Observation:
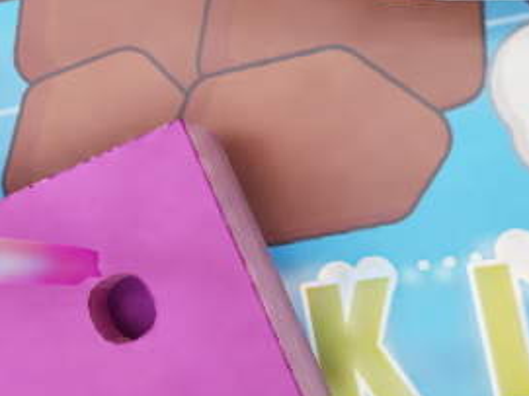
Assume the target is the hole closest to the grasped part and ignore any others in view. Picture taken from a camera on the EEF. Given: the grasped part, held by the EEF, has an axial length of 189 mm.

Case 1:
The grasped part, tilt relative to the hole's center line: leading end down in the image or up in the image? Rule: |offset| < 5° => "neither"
neither
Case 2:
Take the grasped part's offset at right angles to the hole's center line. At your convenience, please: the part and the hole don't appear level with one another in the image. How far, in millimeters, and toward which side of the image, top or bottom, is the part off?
Toward the top, 5 mm
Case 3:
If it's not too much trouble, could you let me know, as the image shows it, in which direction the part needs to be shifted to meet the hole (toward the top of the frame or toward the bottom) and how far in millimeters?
Toward the bottom of the frame, 5 mm
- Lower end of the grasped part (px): (95, 266)
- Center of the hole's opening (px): (121, 308)
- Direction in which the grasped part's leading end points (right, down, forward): [0.34, 0.21, 0.92]
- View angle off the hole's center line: 14°
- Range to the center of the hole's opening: 19.7 cm
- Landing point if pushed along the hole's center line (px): (102, 266)
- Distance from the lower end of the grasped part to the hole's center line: 6 mm
